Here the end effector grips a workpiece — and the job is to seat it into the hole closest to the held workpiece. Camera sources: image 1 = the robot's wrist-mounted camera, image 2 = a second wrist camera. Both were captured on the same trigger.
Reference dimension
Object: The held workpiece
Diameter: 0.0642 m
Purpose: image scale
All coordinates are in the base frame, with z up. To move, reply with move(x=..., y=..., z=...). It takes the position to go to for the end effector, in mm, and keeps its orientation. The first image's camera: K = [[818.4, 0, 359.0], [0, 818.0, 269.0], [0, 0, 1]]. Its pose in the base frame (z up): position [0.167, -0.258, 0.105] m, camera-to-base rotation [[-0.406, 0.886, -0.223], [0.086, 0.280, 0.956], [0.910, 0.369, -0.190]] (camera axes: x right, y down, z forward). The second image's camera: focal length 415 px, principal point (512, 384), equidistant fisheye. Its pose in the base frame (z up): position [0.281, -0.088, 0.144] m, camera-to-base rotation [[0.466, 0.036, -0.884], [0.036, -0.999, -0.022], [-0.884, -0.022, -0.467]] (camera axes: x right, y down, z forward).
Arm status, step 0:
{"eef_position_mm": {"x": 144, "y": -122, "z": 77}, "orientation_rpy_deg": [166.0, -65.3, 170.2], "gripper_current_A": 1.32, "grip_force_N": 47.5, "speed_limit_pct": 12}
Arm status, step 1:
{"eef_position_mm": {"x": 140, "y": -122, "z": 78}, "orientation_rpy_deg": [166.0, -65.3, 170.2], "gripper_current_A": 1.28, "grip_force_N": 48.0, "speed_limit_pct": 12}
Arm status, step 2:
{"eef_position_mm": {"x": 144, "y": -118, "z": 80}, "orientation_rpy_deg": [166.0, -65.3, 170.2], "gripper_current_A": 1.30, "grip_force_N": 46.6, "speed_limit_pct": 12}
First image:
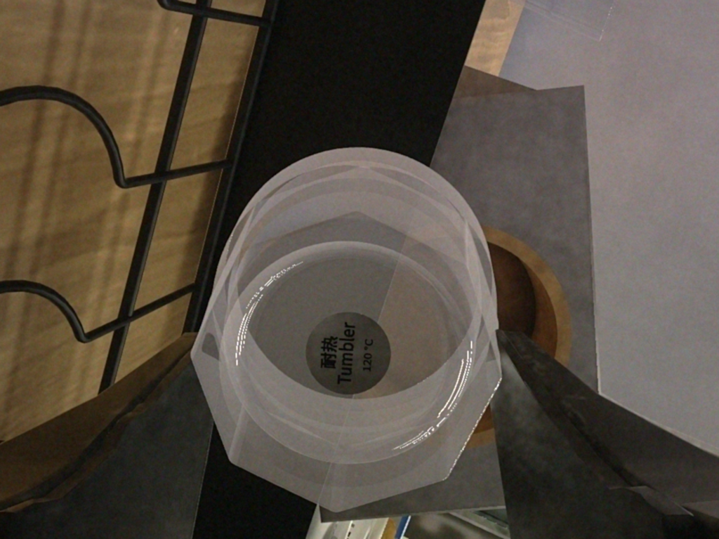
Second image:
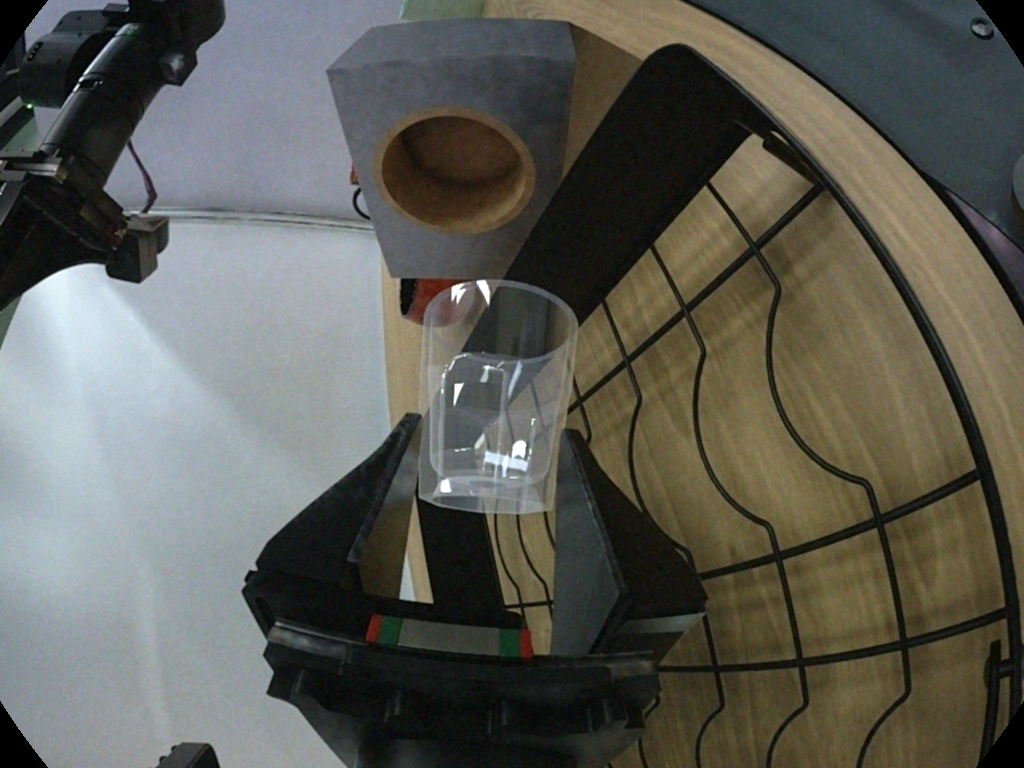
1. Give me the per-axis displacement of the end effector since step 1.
{"x": 4, "y": 4, "z": 2}
